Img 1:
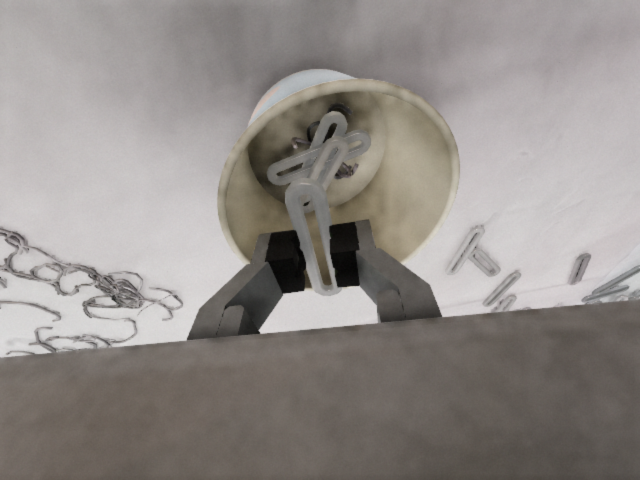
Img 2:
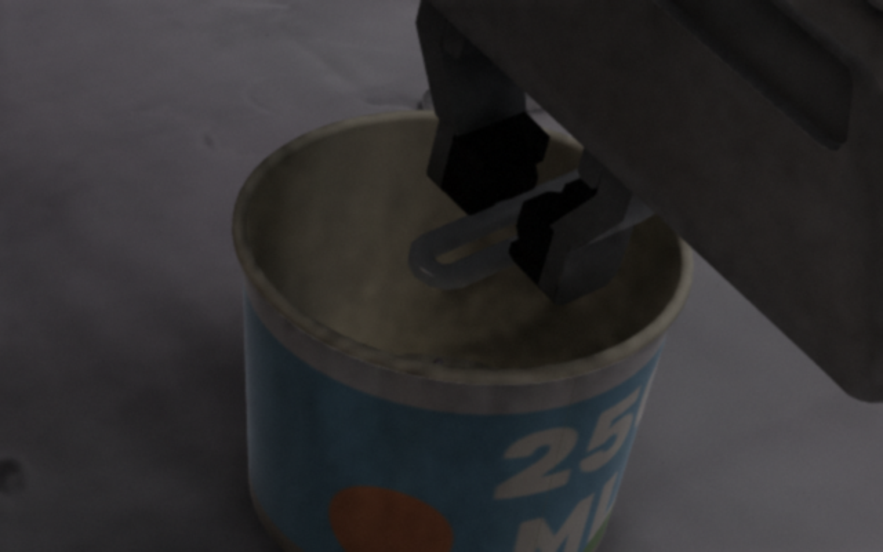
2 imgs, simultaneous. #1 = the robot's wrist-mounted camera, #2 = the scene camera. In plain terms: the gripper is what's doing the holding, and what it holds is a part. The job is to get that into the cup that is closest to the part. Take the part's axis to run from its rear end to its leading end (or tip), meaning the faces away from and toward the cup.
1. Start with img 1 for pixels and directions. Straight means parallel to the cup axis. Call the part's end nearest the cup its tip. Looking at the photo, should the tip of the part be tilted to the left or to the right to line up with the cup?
To the left.
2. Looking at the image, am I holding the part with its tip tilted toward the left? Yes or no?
No
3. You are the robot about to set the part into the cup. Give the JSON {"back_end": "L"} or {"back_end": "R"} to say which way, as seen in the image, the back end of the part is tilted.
{"back_end": "L"}
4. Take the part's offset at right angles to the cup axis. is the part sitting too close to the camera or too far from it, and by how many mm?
too far from the camera, 4.6 mm
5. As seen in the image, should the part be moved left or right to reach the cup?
Right
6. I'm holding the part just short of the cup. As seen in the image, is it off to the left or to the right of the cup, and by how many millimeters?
To the left, 12.9 mm
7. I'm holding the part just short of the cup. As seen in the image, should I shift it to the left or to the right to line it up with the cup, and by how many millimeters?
To the right, 12.9 mm
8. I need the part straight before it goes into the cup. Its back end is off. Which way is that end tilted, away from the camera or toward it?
Toward the camera.
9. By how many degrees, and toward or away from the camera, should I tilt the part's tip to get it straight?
3 degrees, toward the camera.
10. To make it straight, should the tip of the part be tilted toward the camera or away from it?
The tip should be tilted 3° toward the camera.
